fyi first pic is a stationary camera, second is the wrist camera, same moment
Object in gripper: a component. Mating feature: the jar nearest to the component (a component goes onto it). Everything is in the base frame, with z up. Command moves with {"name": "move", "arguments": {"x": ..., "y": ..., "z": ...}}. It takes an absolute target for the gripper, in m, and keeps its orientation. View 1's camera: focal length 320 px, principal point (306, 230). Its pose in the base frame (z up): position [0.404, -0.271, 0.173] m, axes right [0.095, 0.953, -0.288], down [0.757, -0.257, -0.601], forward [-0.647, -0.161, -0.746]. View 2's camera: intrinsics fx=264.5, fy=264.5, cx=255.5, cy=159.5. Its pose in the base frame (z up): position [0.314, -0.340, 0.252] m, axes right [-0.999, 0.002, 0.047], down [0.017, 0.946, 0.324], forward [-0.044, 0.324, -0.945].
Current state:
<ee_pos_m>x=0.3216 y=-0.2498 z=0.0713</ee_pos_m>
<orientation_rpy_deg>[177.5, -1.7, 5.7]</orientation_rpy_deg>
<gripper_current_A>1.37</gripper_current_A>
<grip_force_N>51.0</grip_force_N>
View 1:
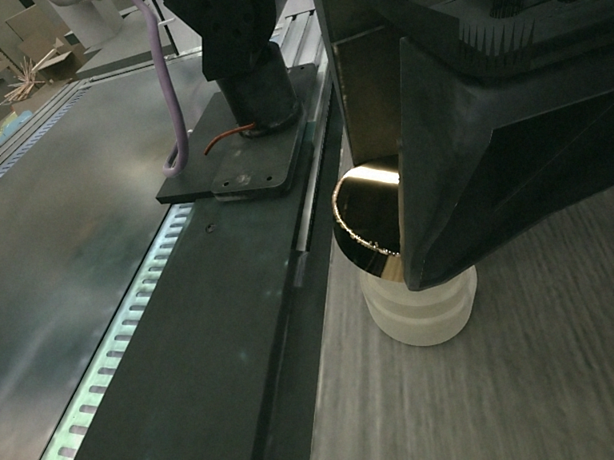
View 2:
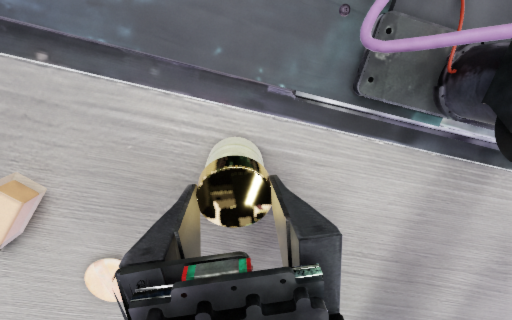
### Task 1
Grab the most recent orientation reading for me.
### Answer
[177.5, -1.7, 5.7]
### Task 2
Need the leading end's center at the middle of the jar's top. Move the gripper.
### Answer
{"name": "move", "arguments": {"x": 0.3229, "y": -0.2463, "z": 0.0478}}
